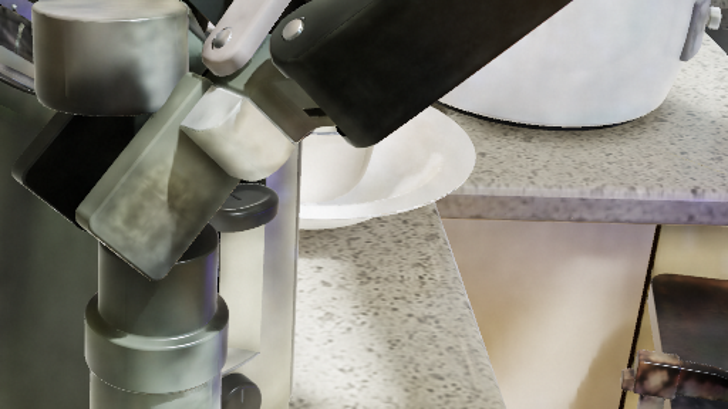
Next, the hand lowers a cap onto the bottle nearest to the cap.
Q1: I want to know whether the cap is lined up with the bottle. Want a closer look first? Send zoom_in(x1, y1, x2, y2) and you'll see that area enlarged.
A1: zoom_in(0, 0, 390, 390)
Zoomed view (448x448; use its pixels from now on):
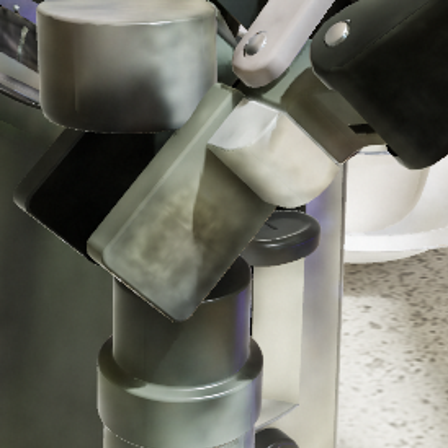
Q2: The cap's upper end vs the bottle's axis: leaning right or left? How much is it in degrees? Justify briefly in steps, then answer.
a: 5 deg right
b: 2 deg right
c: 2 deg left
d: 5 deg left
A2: Leading end at (129, 113)
10 mm back along its center line: (128, 57)
If it were straight, that would be at (129, 59)
The difference has a component of 1.6 px left
At about 5.91 px/mm, that's 1.6 / 5.91 = 0.3 mm
Its upper end leans asin(0.3 / 10) = 2° that way, so its leading end points right
So: c
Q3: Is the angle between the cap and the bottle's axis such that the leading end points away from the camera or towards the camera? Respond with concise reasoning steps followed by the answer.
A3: If it were straight, the cap would be seen about 68° from end-on
It's seen about 76° from end-on
Its upper end leans 76 - 68 = 8° away from the camera, so its leading end points towards the camera
So: towards
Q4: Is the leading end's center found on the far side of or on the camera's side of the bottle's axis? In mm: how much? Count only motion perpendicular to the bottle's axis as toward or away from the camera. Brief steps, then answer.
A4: Leading end at (129, 113), bottle at (183, 269)
Gap along the axis ≈ 26.5 mm
Pushed straight on, it lands at (129, 247)
Its miss has a component of 20.8 px away from the camera
Scale that way ≈ 2.57 px/mm
Offset = 20.8 / 2.57 = 8.1 mm
So: 8.1 mm to the far side
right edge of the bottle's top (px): (253, 269)
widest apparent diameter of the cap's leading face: 174 px
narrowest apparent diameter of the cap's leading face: 41 px
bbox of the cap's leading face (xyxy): [42, 93, 215, 135]
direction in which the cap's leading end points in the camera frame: [-0.04, 0.95, 0.31]
